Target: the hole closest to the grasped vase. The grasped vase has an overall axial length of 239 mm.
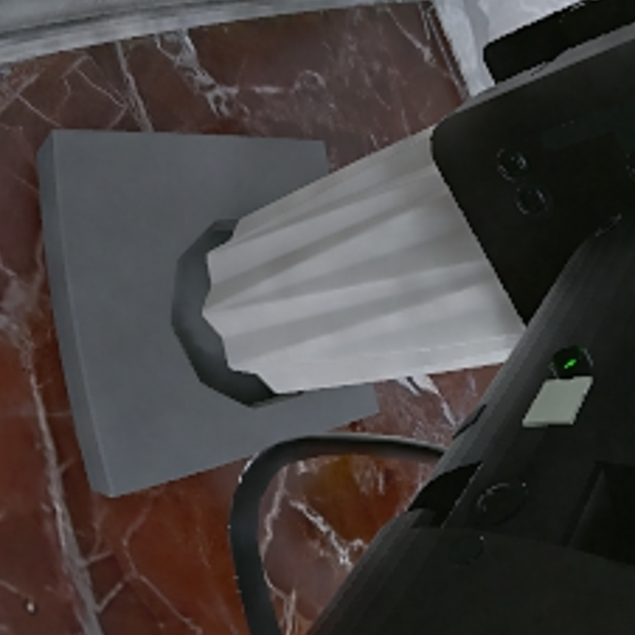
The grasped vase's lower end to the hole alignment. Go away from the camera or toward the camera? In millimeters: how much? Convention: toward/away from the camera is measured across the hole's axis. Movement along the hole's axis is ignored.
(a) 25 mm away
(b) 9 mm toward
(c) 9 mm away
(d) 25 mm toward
b
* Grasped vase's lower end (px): [277, 302]
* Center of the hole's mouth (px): [257, 310]
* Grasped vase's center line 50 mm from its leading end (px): [347, 281]
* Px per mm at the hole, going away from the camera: 1.8
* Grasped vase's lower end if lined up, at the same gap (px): [262, 309]
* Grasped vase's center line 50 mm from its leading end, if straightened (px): [346, 283]
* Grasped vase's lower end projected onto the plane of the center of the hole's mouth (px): [271, 304]
